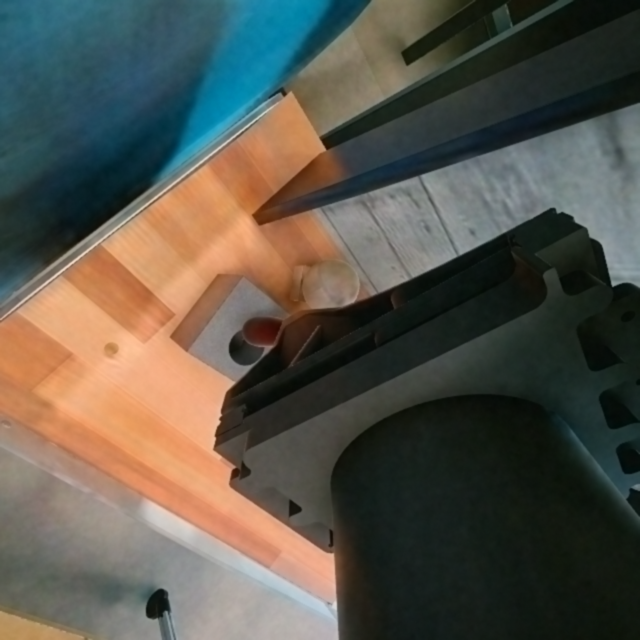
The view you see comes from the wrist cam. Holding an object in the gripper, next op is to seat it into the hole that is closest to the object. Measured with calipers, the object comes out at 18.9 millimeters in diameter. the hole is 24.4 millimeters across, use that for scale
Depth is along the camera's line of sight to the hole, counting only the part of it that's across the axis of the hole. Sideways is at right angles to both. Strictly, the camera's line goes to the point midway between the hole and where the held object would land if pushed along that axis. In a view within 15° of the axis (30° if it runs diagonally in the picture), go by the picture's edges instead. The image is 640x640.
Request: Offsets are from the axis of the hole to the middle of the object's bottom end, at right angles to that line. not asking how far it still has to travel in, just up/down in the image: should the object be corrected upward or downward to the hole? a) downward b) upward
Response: a

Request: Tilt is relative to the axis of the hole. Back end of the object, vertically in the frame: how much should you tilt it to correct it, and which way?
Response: 8.7°, down

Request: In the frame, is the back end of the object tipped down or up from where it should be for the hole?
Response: up
